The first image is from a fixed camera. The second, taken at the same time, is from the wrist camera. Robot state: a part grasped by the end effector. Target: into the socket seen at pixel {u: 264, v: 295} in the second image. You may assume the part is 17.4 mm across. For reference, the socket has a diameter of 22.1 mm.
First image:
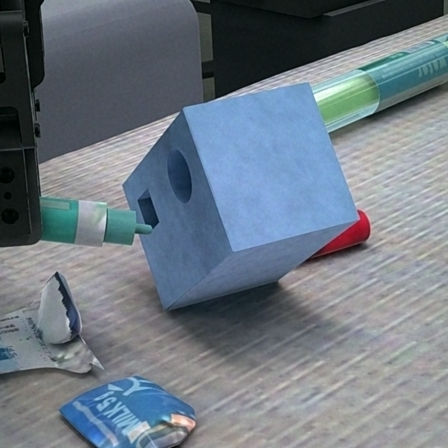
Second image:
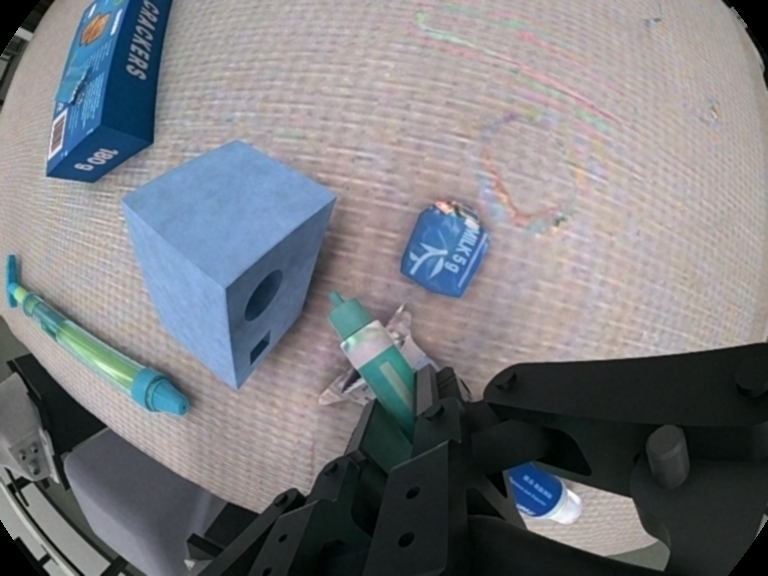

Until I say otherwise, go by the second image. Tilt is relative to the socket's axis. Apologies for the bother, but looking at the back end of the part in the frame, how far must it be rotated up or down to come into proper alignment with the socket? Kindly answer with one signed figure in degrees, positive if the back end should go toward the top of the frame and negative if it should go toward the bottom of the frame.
+22.7°
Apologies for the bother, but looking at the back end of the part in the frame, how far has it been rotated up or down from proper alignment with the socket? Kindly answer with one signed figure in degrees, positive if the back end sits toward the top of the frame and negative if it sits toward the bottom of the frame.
-22.7°
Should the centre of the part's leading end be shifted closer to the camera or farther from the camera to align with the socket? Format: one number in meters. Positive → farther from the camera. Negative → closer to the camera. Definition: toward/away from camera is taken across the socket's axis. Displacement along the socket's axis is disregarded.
-0.0111
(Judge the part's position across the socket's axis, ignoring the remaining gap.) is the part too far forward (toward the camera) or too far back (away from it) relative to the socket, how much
too far back, 11.1 mm
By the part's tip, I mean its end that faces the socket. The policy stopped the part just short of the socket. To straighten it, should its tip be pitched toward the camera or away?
Its tip should be pitched toward the camera.
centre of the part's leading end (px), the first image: (152, 230)
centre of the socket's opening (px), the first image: (179, 176)
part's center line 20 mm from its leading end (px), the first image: (101, 225)
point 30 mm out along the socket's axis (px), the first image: (109, 191)
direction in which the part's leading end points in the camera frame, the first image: [0.98, 0.11, 0.19]
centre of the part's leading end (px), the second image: (331, 291)
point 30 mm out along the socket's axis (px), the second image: (333, 343)
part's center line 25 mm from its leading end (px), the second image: (368, 345)
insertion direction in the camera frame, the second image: [-0.84, -0.54, 0.02]
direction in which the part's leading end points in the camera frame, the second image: [-0.57, -0.80, 0.18]
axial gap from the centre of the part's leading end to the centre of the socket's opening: 0.0180 m
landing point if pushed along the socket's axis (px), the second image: (294, 267)
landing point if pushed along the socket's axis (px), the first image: (194, 220)
